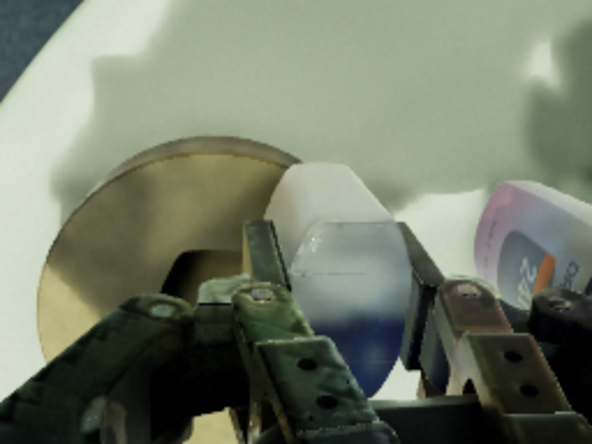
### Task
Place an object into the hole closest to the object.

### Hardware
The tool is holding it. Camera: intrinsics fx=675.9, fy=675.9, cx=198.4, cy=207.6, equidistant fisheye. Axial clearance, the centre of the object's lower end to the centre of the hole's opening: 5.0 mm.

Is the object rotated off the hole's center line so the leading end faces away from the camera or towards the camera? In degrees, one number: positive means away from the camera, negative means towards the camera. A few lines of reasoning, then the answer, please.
If it were straight, the object would be seen about 19° from end-on
It's seen about 26° from end-on
Its back end leans 26 - 19 = 7° away from the camera, so its leading end points towards the camera
=> -7

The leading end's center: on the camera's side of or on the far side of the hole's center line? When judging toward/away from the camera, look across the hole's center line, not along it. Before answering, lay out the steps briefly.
Leading end at (313, 243), hole at (212, 330)
Gap along the axis ≈ 5.0 mm
Pushed straight in, it lands at (311, 237)
Its miss has a component of 77.8 px towards the camera
Scale that way ≈ 3.31 px/mm
Offset = 77.8 / 3.31 = 23.5 mm
=> Camera's side

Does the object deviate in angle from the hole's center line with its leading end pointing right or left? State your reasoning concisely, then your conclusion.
Leading end at (313, 243)
30 mm back along its center line: (336, 295)
If it were straight, that would be at (329, 283)
The difference has a component of 5.1 px right
At about 4.35 px/mm, that's 5.1 / 4.35 = 1.2 mm
Its back end leans asin(1.2 / 30) = 2° that way, so its leading end points left
=> Left

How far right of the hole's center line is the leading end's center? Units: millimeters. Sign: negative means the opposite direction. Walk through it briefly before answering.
Leading end at (313, 243), hole at (212, 330)
Gap along the axis ≈ 5.0 mm
Pushed straight in, it lands at (311, 237)
Its miss has a component of 111.1 px right
Scale that way ≈ 3.56 px/mm
Offset = 111.1 / 3.56 = 31.2 mm
=> 31.2

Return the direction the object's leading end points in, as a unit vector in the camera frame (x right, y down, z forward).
[-0.02, -0.35, 0.94]

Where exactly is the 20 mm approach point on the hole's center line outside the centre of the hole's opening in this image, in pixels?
(210, 362)

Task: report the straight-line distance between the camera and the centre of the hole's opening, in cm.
19.6 cm
